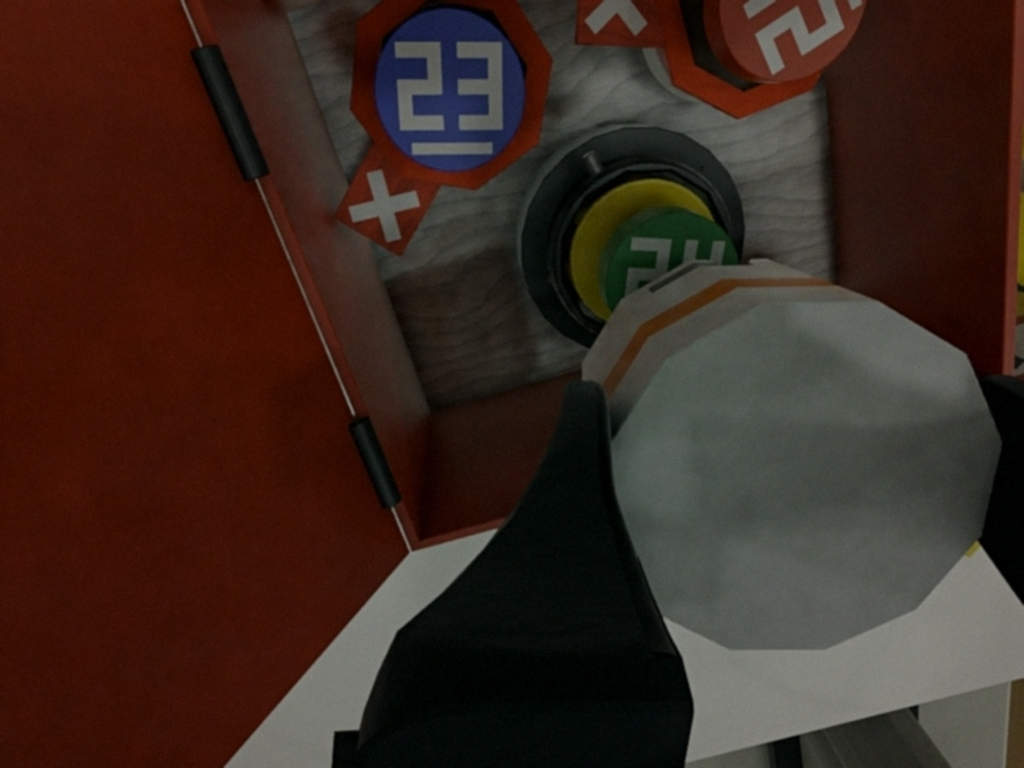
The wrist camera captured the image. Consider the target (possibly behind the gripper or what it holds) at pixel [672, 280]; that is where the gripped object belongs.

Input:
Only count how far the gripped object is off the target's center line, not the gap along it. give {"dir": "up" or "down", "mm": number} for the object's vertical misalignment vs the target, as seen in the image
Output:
{"dir": "down", "mm": 22}

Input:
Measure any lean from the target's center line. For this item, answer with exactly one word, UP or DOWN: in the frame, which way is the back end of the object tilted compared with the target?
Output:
UP

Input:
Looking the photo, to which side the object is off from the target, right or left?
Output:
Right

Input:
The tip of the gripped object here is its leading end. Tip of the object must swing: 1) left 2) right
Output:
1

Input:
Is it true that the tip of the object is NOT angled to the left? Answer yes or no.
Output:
yes

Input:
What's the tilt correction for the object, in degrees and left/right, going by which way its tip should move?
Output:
5° left
